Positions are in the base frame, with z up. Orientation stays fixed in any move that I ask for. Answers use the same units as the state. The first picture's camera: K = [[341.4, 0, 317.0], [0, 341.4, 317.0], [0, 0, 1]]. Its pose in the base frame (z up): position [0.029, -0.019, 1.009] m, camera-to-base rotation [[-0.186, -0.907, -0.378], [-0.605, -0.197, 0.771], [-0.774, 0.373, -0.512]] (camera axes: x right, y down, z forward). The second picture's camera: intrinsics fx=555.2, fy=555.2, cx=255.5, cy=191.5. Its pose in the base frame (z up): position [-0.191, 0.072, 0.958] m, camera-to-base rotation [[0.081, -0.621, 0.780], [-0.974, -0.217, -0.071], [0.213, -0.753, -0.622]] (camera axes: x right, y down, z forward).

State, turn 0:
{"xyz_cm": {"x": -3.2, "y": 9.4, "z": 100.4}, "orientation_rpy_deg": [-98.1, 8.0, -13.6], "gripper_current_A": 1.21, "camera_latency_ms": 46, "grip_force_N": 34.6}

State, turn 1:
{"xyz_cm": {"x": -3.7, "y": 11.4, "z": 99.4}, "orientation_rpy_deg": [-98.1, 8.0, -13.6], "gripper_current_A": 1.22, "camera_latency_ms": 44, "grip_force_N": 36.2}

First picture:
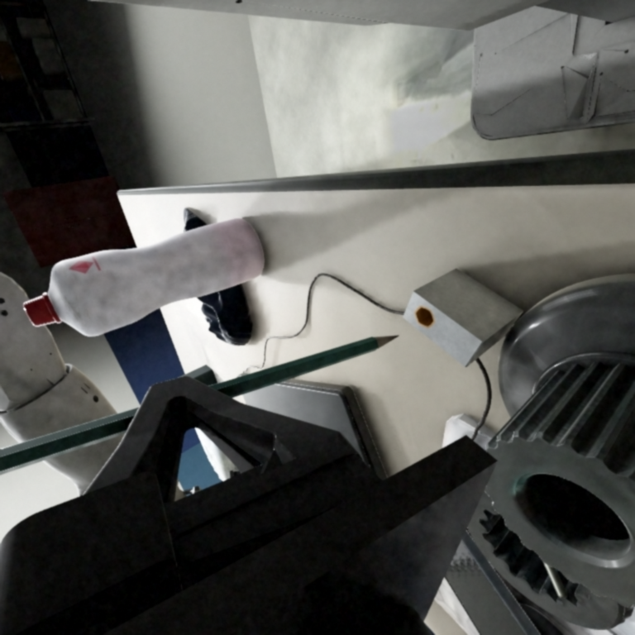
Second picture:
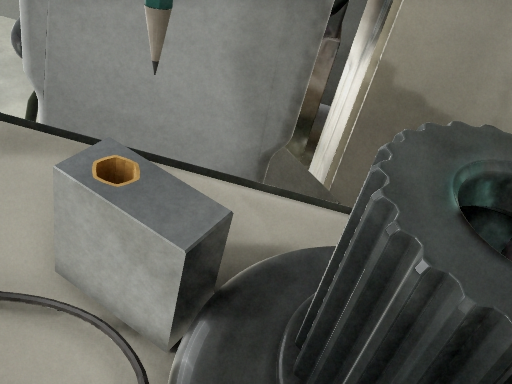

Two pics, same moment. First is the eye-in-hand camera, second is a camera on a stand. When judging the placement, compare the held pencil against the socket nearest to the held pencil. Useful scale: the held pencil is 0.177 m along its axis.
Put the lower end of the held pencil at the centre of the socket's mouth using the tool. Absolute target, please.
{"x": -4.1, "y": 12.2, "z": 96.2}
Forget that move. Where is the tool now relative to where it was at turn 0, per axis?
{"x": -0.5, "y": 2.0, "z": -1.0}
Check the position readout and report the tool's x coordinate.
-3.7
